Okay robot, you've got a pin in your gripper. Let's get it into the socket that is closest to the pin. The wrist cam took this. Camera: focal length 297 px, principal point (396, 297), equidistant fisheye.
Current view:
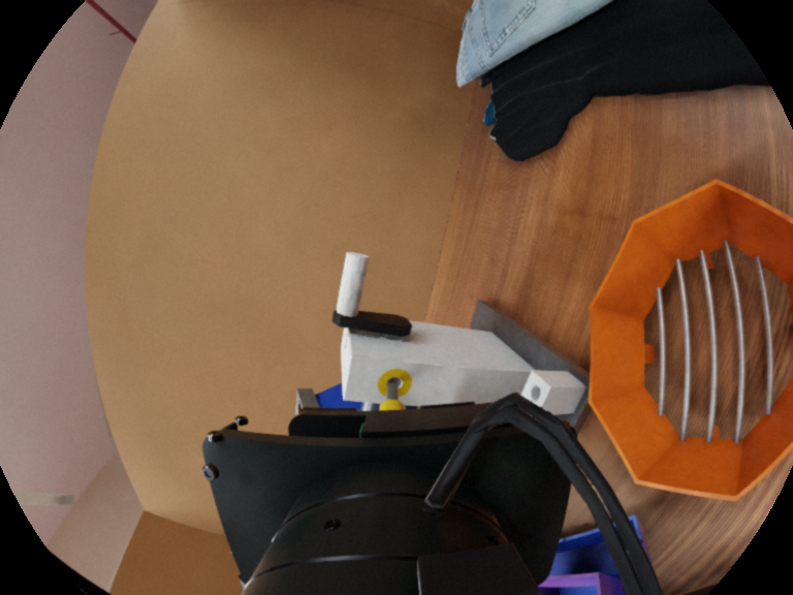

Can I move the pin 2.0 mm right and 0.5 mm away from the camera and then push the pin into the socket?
Not yet. Tilt the pin's back end 7.7° right and 9.5° away from the camera, pivoting on its leading end. Then make that move, and guide it straight in.
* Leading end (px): (392, 384)
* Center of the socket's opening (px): (394, 383)
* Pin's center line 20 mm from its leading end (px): (392, 397)
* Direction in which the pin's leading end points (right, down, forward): [-0.01, -0.17, 0.99]
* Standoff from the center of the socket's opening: 1.2 mm
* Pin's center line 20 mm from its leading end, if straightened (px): (397, 400)
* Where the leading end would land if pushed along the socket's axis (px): (392, 384)
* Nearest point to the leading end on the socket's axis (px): (395, 384)
